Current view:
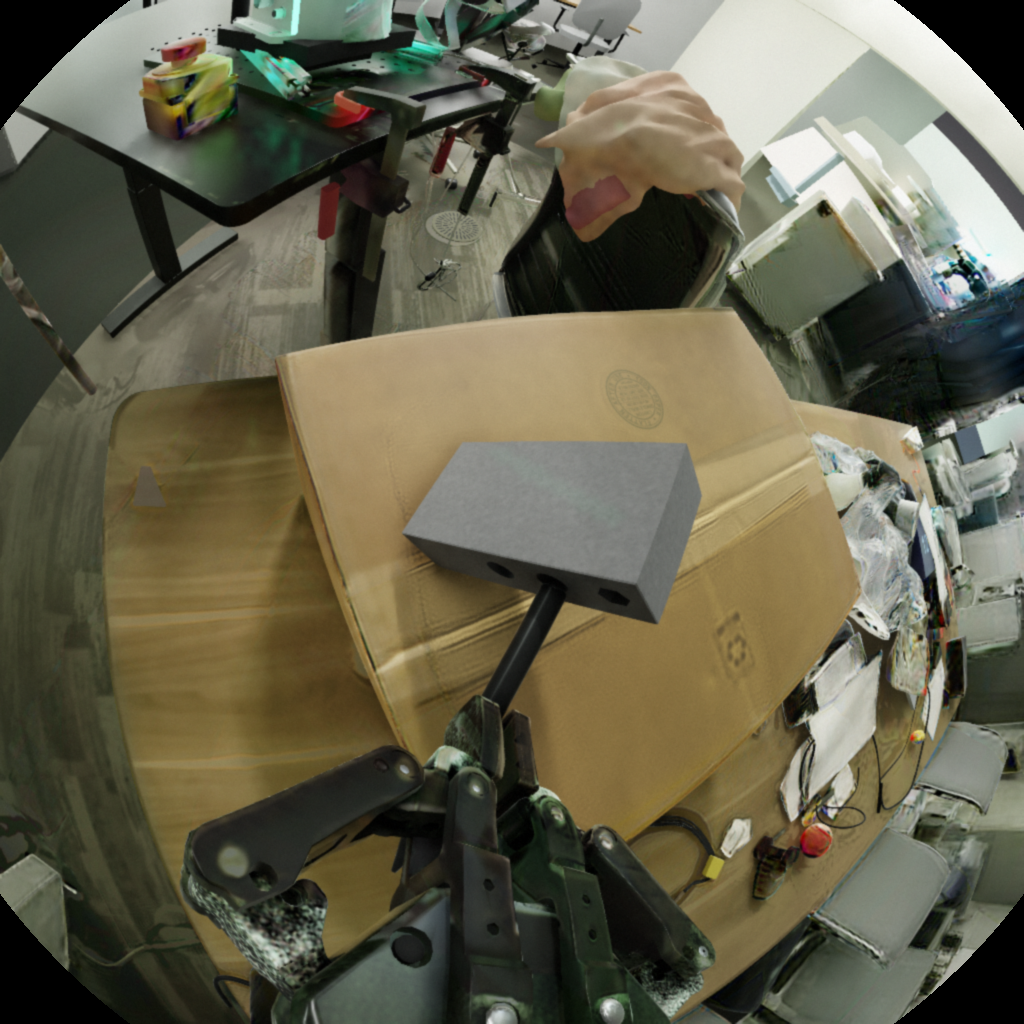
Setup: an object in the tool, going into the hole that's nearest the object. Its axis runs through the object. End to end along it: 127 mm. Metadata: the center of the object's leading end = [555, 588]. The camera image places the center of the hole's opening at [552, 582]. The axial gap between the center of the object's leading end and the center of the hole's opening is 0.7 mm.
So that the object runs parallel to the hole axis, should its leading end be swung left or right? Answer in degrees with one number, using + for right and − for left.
-0.8

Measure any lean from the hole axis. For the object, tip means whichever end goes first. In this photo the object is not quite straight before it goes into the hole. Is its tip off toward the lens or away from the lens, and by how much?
Toward the lens, 3.5°

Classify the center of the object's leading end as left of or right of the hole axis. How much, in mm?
right, 2 mm

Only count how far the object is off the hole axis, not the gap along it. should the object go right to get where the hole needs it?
no
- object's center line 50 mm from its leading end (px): [492, 707]
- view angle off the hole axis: 72.0 deg
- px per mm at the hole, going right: 2.7
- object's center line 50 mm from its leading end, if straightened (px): [493, 708]
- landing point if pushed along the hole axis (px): [556, 586]
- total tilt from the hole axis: 3.5 deg
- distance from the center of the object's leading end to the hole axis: 3 mm
